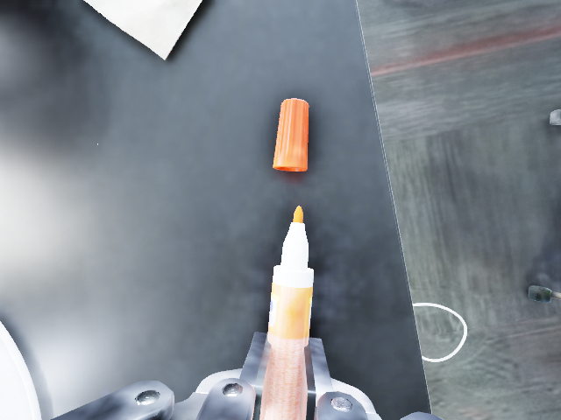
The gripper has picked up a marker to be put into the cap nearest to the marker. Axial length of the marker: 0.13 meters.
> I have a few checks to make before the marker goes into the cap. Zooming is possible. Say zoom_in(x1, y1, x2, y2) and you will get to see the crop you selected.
zoom_in(210, 140, 350, 280)
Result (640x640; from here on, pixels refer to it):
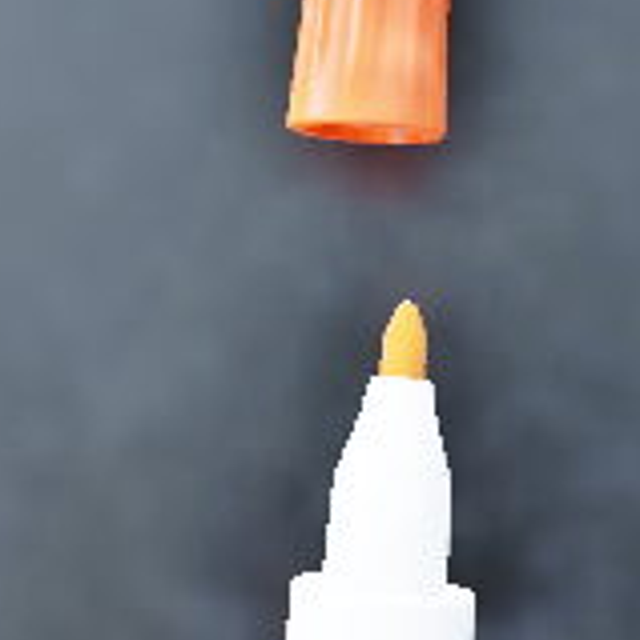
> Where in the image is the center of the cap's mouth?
(365, 133)
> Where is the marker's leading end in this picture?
(408, 300)
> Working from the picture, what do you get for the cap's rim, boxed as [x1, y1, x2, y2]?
[304, 124, 427, 142]
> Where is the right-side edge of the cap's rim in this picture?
(427, 138)
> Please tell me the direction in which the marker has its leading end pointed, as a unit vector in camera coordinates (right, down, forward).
[0.09, -0.99, 0.07]
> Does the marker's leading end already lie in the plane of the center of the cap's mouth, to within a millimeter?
no
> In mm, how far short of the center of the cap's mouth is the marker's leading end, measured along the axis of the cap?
15 mm
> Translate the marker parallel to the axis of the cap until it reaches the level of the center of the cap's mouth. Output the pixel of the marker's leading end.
(422, 131)
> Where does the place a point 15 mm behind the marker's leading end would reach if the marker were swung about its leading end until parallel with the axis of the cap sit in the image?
(394, 468)
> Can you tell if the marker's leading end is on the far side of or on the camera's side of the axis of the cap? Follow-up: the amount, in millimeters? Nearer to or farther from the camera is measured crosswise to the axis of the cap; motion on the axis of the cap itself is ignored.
Hard to tell from this view: somewhere between 8 mm to the camera's side and 4 mm to the far side. I'd look again from closer, or from another side.
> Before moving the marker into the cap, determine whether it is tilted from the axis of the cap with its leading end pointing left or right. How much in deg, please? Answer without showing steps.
0 degrees
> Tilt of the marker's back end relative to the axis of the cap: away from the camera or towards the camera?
towards
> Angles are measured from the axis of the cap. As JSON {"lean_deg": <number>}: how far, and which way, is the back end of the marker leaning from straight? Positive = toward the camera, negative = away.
{"lean_deg": 6}
